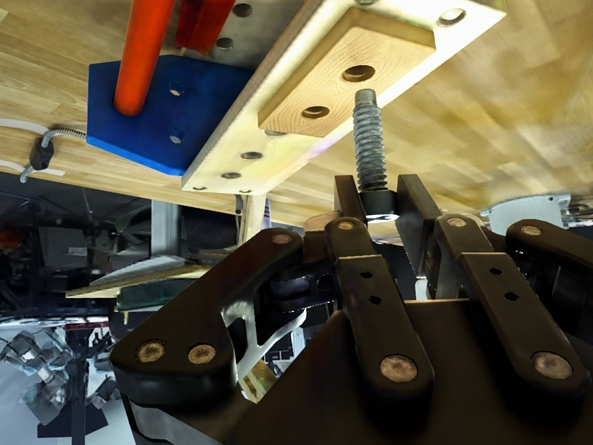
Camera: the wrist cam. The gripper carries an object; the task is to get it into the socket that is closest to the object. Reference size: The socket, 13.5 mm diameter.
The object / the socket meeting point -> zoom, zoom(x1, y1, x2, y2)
zoom(250, 0, 440, 190)
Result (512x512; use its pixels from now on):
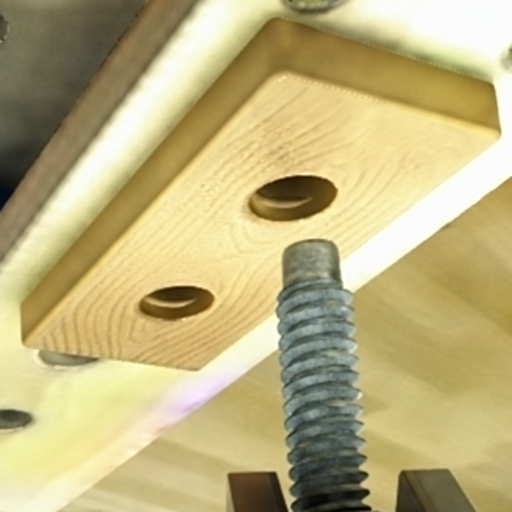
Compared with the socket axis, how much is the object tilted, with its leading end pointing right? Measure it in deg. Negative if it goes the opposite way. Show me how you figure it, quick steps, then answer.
Leading end at [309, 248]
30 mm back along its center line: [325, 446]
If it were straight, that would be at [331, 441]
The difference has a component of 6.6 px left
At about 7.13 px/mm, that's 6.6 / 7.13 = 0.9 mm
Its back end leans asin(0.9 / 30) = 2° that way, so its leading end points right
=> 2
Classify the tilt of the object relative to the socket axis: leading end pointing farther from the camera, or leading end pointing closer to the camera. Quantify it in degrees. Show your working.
Leading end at [309, 248]
30 mm back along its center line: [325, 446]
If it were straight, that would be at [331, 441]
The difference has a component of 4.5 px farther from the camera
At about 2.29 px/mm, that's 4.5 / 2.29 = 2.0 mm
Its back end leans asin(2.0 / 30) = 4° that way, so its leading end points closer to the camera
=> Closer, 4°
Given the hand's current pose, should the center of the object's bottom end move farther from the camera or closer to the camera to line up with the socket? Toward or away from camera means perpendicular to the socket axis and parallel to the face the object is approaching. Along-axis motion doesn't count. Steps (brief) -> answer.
Leading end at [309, 248], socket at [292, 200]
Gap along the axis ≈ 11.4 mm
Pushed straight in, it lands at [301, 179]
Its miss has a component of 19.3 px closer to the camera
Scale that way ≈ 3.48 px/mm
Offset = 19.3 / 3.48 = 5.5 mm
=> Farther
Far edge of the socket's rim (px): [295, 222]
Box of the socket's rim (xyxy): [248, 175, 337, 223]
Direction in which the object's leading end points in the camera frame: [-0.06, -0.99, 0.15]
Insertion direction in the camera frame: [-0.07, -0.97, 0.22]
